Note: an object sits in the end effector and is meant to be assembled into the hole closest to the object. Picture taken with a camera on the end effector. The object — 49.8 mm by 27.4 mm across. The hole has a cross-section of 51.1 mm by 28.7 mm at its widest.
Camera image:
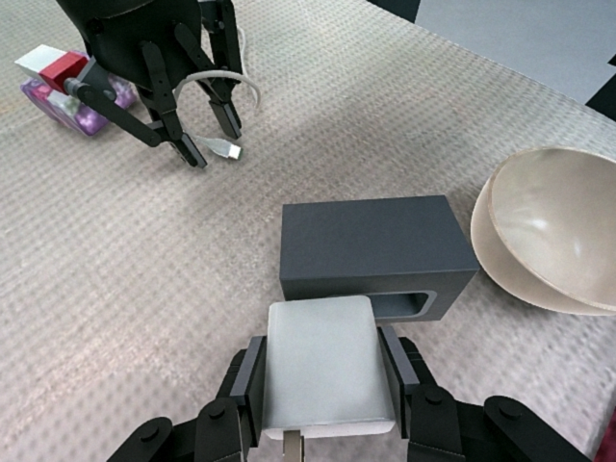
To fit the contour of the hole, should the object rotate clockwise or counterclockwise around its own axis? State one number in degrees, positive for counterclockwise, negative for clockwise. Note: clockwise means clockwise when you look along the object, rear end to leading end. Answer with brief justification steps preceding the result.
Across its leading end, its midline runs from [272, 315] to [369, 307]
Matched to the hole, that would run from [272, 314] to [368, 308]
So it's rolled about 2° counterclockwise
=> -2
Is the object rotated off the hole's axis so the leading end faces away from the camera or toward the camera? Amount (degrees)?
Away, 4°
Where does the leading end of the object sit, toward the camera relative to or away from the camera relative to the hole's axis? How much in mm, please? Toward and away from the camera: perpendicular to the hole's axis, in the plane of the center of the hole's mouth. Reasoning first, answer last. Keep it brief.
Leading end at [320, 311], hole at [376, 306]
Gap along the axis ≈ 4.5 mm
Pushed straight in, it lands at [319, 303]
Its miss has a component of 8.8 px toward the camera
Scale that way ≈ 0.81 px/mm
Offset = 8.8 / 0.81 = 10.9 mm
=> Toward, 10.9 mm
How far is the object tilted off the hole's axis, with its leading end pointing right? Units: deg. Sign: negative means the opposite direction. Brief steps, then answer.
Leading end at [320, 311]
50 mm back along its center line: [329, 429]
If it were straight, that would be at [326, 430]
The difference has a component of 3.2 px right
At about 2.52 px/mm, that's 3.2 / 2.52 = 1.3 mm
Its rear end leans asin(1.3 / 50) = 1° that way, so its leading end points left
=> -1
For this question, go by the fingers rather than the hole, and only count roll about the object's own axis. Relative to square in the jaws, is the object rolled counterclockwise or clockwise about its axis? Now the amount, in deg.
Clockwise, 1°
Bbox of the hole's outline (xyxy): [329, 292, 431, 319]
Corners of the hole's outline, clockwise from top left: [329, 297], [431, 292], [418, 315], [329, 319]
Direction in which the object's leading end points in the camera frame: [-0.04, -0.72, 0.70]
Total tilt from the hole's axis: 4°
